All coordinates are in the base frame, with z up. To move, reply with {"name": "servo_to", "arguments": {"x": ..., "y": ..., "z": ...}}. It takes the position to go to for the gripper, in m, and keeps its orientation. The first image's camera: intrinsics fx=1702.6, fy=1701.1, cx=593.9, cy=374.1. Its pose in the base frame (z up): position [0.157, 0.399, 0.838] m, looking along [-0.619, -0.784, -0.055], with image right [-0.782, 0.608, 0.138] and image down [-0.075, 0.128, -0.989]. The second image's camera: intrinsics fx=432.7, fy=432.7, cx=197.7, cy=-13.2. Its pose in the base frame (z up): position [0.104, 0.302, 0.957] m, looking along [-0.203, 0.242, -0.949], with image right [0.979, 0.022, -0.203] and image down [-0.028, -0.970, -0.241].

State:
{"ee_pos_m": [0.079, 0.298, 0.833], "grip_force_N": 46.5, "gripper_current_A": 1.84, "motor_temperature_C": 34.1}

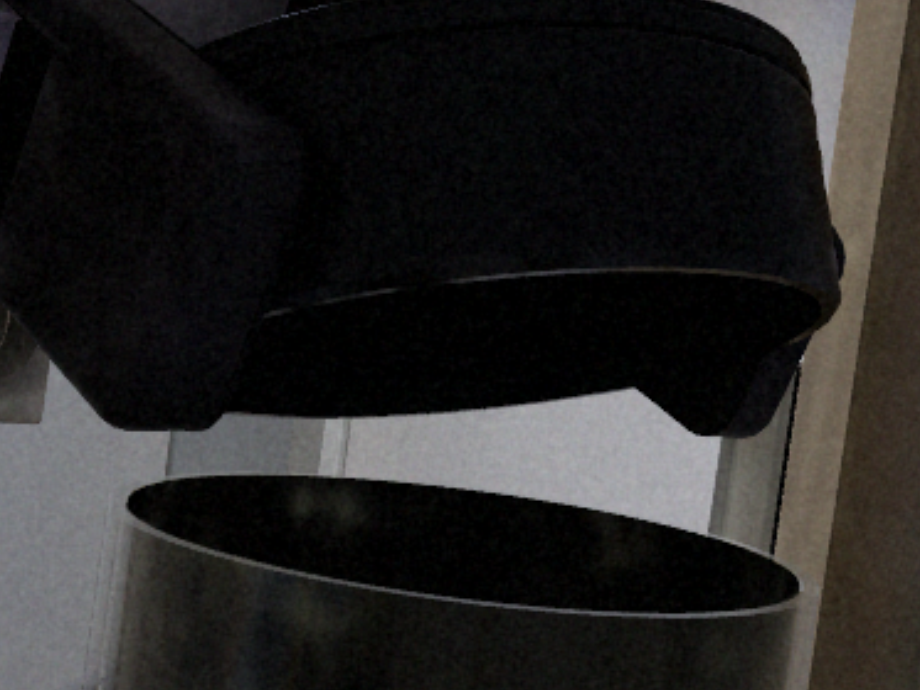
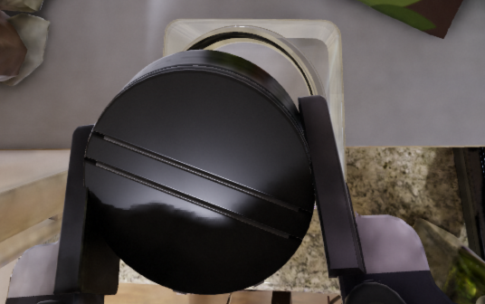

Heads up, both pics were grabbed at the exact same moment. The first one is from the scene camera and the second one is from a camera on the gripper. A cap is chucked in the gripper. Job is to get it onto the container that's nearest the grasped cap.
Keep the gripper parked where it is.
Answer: {"name": "servo_to", "arguments": {"x": 0.079, "y": 0.298, "z": 0.833}}
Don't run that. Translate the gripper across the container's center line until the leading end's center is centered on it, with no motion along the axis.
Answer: {"name": "servo_to", "arguments": {"x": 0.086, "y": 0.308, "z": 0.833}}
